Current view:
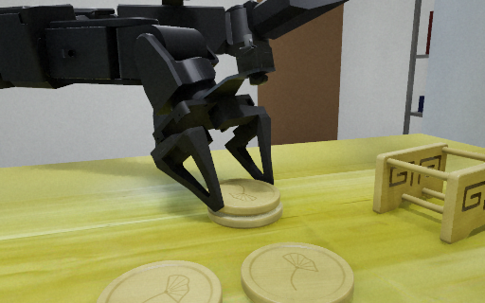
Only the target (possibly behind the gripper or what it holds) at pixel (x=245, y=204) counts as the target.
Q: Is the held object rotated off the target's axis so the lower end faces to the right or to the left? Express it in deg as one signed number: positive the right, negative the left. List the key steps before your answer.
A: Lower end at (242, 199)
10 mm back along its center line: (243, 190)
If it were straight, that would be at (242, 190)
The difference has a component of 0.5 px to the right
At about 0.97 px/mm, that's 0.5 / 0.97 = 0.5 mm
Its upper end leans asin(0.5 / 10) = 3° that way, so its lower end points to the left
Answer: -3
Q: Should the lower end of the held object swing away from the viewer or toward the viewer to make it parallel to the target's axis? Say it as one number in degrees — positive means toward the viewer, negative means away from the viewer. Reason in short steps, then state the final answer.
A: If it were straight, the held object would be seen about 68° from end-on
It's seen about 66° from end-on
Its upper end leans 68 - 66 = 2° toward the viewer, so its lower end points away from the viewer
Answer: 2
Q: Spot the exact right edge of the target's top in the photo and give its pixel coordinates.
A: (282, 203)
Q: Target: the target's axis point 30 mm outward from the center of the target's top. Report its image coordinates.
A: (244, 176)
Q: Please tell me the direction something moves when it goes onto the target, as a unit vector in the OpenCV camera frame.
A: [0.02, 0.97, 0.24]
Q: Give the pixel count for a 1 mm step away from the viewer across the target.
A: 0.4
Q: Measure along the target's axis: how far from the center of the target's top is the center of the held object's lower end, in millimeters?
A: 3.1 mm
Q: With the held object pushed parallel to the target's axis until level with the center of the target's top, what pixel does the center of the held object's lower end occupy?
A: (242, 202)
